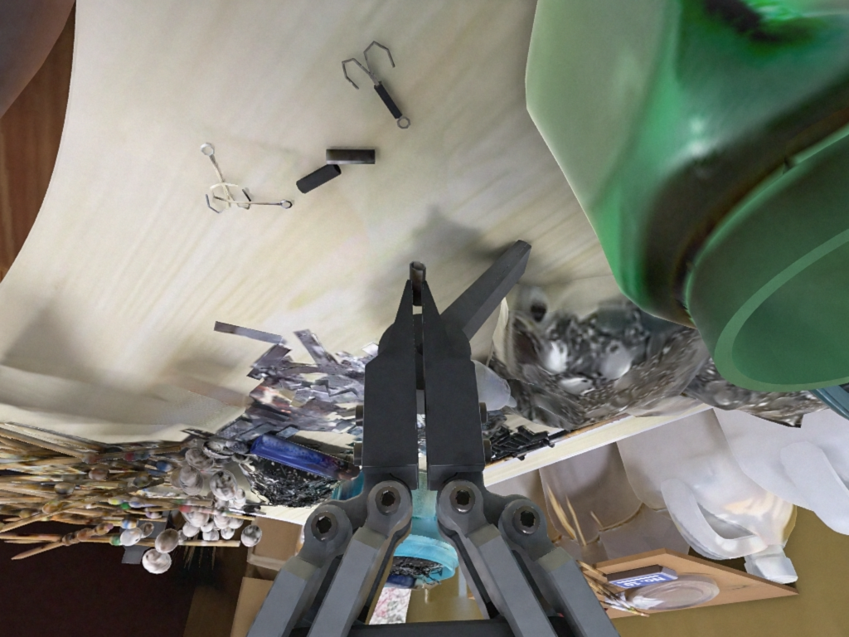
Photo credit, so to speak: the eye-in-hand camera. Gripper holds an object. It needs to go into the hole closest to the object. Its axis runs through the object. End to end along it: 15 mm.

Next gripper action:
Swing the object's back end 6° closer to the camera, pivoting on its leading end. Shift the object 3 mm right and 6 mm closer to the camera. Then push it straight in.
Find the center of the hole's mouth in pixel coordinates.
(424, 349)
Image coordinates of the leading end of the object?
(416, 301)
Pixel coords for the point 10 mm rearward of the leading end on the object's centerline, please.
(417, 278)
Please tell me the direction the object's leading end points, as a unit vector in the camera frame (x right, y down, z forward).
[-0.03, 0.69, 0.72]
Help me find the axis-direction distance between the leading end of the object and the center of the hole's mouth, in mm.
19 mm
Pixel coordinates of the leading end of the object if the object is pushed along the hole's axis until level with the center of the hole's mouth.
(416, 335)
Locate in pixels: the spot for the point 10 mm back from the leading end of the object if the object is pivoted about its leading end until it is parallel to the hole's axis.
(417, 280)
